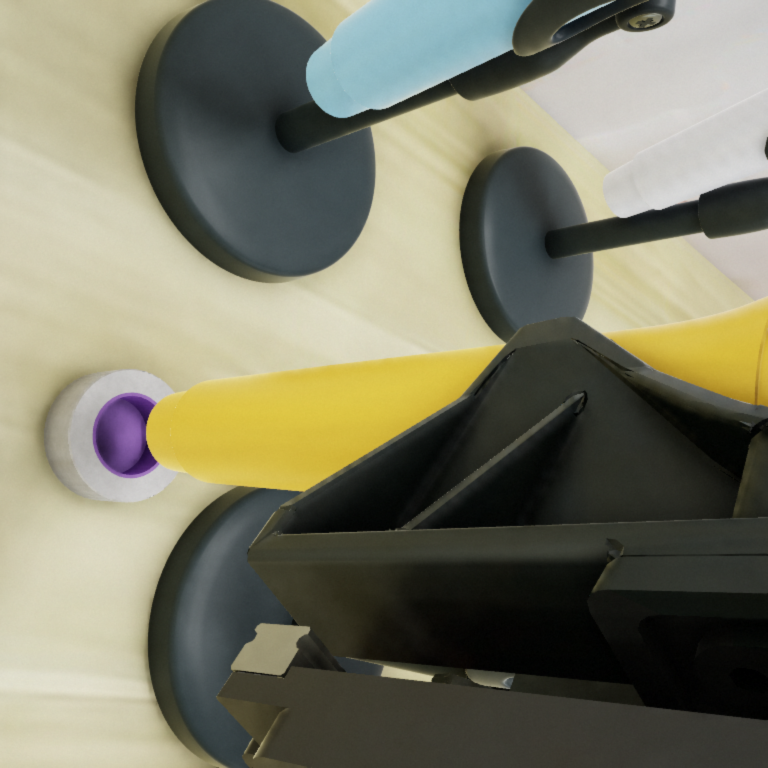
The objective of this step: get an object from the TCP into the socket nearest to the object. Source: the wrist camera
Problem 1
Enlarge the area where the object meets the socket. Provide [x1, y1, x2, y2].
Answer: [0, 230, 470, 700]
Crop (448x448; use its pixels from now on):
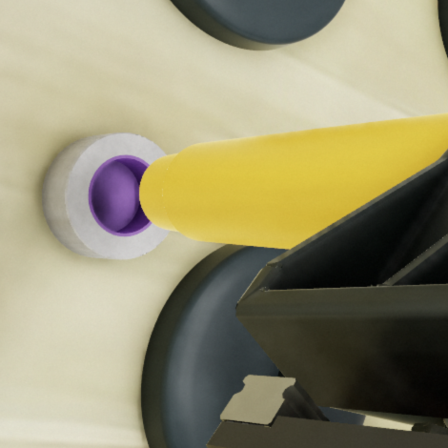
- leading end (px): (171, 192)
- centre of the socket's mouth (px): (126, 195)
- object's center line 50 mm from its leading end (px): (268, 190)
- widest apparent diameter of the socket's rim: 75 px
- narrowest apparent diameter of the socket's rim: 67 px
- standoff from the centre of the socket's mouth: 32.9 mm
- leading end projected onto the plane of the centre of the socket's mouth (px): (119, 194)

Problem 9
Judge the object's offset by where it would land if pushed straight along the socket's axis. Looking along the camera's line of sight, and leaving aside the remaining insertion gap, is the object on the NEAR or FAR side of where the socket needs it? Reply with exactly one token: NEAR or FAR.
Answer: NEAR

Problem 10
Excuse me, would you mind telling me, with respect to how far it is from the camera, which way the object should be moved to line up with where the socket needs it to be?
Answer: Farther from the camera

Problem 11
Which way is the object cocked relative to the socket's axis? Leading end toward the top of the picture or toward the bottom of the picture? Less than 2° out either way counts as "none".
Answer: none

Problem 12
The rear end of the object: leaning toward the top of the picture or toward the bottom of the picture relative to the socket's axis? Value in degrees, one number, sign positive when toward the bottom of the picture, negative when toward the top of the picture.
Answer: 0

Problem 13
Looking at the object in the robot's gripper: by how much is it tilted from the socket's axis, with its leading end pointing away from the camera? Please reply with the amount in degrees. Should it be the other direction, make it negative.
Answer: 1
